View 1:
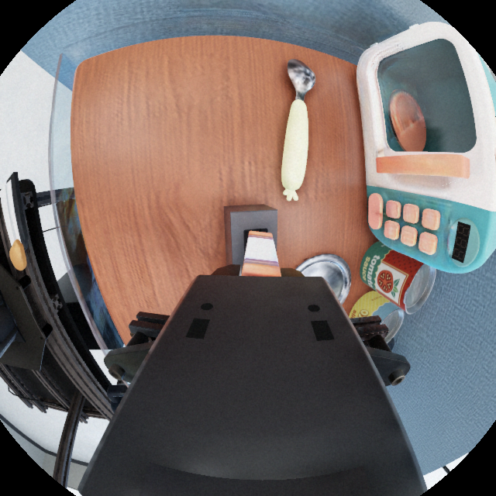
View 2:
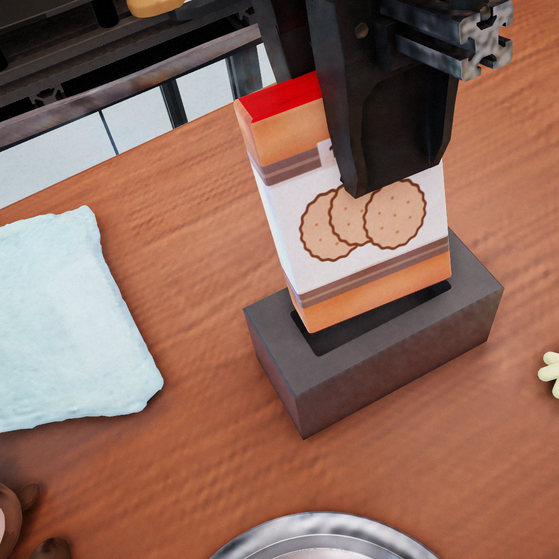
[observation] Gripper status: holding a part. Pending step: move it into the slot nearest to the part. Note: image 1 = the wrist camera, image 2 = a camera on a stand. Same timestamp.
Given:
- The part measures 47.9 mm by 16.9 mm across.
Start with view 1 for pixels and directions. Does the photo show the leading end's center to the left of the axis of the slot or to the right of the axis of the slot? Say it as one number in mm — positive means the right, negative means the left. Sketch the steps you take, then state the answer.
Leading end at [257, 261], slot at [256, 260]
Gap along the axis ≈ 4.1 mm
Pushed straight in, it lands at [255, 259]
Its miss has a component of 0.5 px to the left
Scale that way ≈ 1.24 px/mm
Offset = 0.5 / 1.24 = 0.4 mm
Final answer: -0.4

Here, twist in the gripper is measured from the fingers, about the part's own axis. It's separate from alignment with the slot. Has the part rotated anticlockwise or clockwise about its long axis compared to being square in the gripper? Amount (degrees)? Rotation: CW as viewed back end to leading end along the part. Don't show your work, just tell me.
Clockwise, 6°

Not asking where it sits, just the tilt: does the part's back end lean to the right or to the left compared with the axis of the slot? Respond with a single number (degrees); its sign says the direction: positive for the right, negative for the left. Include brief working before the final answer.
Leading end at [257, 261]
20 mm back along its center line: [256, 273]
If it were straight, that would be at [265, 272]
The difference has a component of 8.2 px to the left
At about 1.42 px/mm, that's 8.2 / 1.42 = 5.8 mm
Its back end leans asin(5.8 / 20) = 17° that way, so its leading end points to the right
Final answer: -17

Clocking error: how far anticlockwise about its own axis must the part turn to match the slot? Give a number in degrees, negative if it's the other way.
7
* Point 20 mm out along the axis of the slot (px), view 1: [263, 270]
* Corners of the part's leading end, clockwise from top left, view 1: [249, 230], [272, 232], [263, 289], [243, 287]
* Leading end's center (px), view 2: [371, 291]
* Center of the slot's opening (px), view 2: [370, 300]
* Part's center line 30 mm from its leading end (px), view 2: [356, 215]
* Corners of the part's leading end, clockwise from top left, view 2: [292, 304], [426, 250], [453, 279], [310, 337]
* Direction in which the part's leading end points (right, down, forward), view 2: [0.23, 0.74, 0.63]
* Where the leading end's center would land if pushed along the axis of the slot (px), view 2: [370, 299]

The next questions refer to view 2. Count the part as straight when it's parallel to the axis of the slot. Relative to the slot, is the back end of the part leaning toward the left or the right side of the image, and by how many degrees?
Toward the left side, 9 degrees

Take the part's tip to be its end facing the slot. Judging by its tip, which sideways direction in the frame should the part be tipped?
Left
